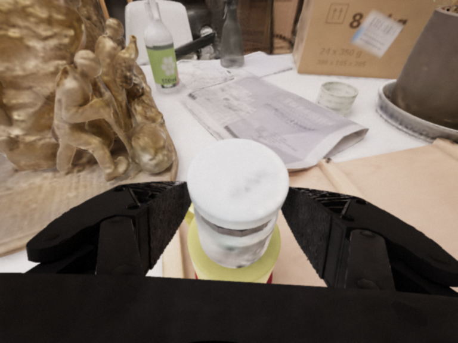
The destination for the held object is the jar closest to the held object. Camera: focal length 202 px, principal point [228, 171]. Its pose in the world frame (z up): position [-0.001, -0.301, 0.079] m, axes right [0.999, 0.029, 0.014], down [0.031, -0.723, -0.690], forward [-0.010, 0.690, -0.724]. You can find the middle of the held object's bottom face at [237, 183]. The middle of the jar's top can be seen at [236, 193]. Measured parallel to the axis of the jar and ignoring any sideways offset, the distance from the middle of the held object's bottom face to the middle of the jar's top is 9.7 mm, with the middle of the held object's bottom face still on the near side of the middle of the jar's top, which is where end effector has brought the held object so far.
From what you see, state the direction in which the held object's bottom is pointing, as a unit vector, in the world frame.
[-0.01, 0.11, -0.99]
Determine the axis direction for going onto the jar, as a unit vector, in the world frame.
[0.00, 0.00, -1.00]
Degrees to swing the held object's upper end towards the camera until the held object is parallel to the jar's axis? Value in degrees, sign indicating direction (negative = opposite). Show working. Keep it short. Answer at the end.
If it were straight, the held object would be seen about 40° from end-on
It's seen about 34° from end-on
Its upper end leans 40 - 34 = 6° closer to the camera, so its bottom points farther from the camera
So: -6
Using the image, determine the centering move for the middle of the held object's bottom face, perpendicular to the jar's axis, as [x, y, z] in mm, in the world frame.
[0.1, -0.8, 0.0]
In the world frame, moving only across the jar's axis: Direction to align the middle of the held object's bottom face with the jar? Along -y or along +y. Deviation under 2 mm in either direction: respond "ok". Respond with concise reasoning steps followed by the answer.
Move right ≈ 0.2 mm, along [1.00, -0.05, 0.00]
Move farther from the camera ≈ -0.8 mm, along [0.05, 1.00, 0.00]
y: 0.2 × -0.05 + -0.8 × 1.0 = -0.8 mm
So: ok
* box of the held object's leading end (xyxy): [188, 148, 285, 229]
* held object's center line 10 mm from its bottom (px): [238, 173]
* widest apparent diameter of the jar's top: 82 px
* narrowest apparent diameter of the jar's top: 65 px
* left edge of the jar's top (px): [196, 190]
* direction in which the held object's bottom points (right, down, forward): [-0.02, 0.61, 0.79]
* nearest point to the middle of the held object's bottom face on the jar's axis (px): [237, 184]
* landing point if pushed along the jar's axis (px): [236, 192]
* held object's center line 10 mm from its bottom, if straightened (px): [238, 172]
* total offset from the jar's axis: 0.8 mm
